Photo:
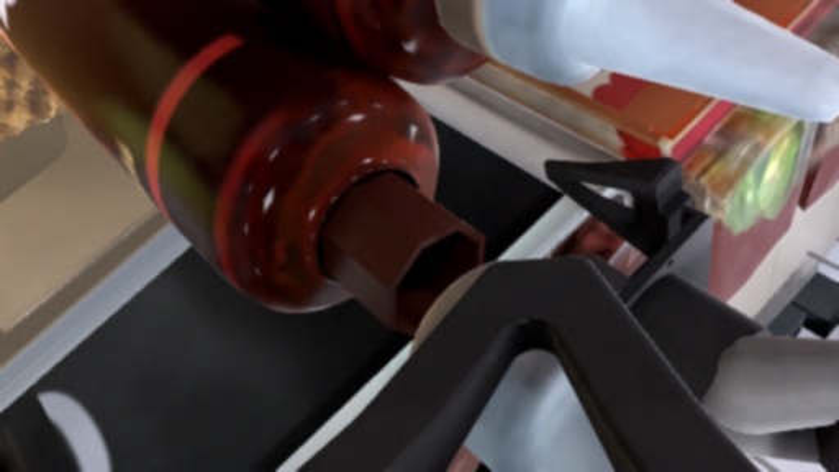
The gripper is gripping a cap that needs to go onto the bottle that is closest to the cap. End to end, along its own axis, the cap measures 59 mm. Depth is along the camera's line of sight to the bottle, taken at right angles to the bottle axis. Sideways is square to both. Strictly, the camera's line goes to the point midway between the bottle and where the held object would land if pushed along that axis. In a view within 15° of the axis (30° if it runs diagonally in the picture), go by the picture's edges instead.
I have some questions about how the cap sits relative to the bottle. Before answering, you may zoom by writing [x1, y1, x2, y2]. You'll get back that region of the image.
[220, 62, 630, 472]
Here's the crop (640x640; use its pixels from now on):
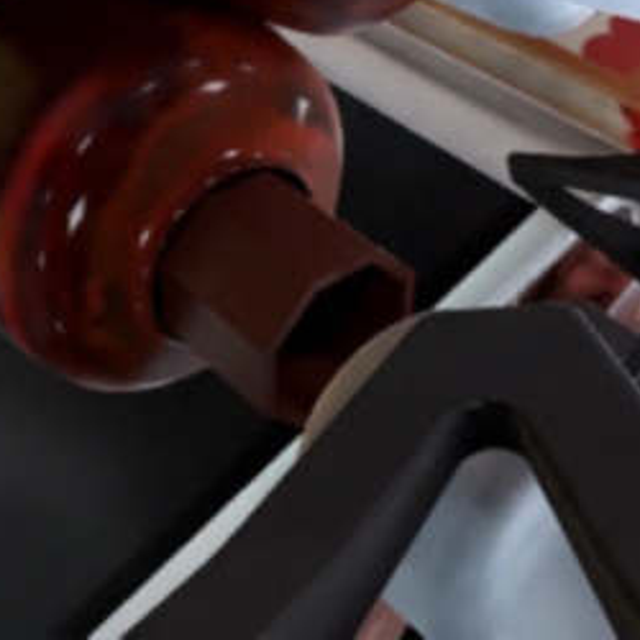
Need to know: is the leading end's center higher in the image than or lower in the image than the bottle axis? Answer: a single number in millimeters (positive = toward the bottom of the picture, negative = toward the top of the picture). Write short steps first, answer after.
Leading end at (404, 428), bottle at (341, 343)
Gap along the axis ≈ 11.0 mm
Pushed straight on, it lands at (333, 370)
Its miss has a component of 26.2 px toward the bottom of the picture
Scale that way ≈ 9.33 px/mm
Offset = 26.2 / 9.33 = 2.8 mm
=> 2.8
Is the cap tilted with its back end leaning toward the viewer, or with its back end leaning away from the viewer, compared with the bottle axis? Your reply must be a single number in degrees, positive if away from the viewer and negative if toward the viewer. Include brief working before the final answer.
Leading end at (404, 428)
20 mm back along its center line: (543, 543)
If it were straight, that would be at (554, 553)
The difference has a component of 11.5 px toward the viewer
At about 3.67 px/mm, that's 11.5 / 3.67 = 3.1 mm
Its back end leans asin(3.1 / 20) = 9° that way, so its leading end points away from the viewer
=> -9
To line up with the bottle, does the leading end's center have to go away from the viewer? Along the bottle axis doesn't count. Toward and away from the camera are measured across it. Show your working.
Leading end at (404, 428), bottle at (341, 343)
Gap along the axis ≈ 11.0 mm
Pushed straight on, it lands at (333, 370)
Its miss has a component of 11.0 px away from the viewer
Scale that way ≈ 5.01 px/mm
Offset = 11.0 / 5.01 = 2.2 mm
=> no
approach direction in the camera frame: [-0.64, -0.49, 0.59]
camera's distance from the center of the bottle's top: 12.0 cm
